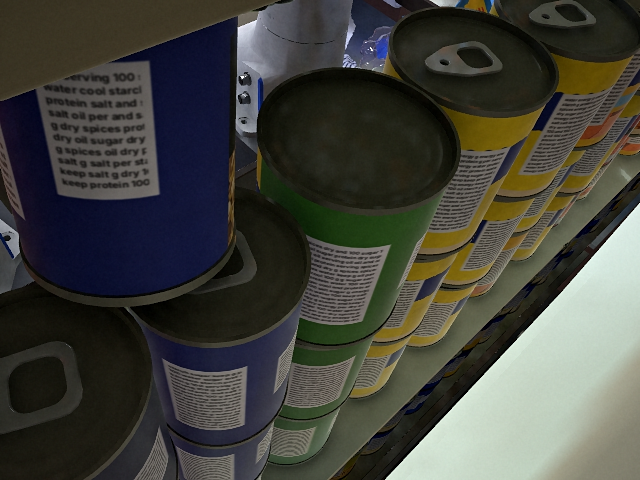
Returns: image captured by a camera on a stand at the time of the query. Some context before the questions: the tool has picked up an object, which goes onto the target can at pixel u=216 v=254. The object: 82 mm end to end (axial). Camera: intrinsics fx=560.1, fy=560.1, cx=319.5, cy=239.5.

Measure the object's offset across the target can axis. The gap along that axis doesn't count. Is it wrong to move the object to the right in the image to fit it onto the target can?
No
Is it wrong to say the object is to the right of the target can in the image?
Yes
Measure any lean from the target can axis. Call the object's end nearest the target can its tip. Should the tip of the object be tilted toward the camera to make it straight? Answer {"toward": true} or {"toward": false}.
{"toward": false}
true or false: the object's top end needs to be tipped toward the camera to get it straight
true
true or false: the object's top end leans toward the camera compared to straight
false
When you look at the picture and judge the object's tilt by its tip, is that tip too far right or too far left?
The tip is too far left.
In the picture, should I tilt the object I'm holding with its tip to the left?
No
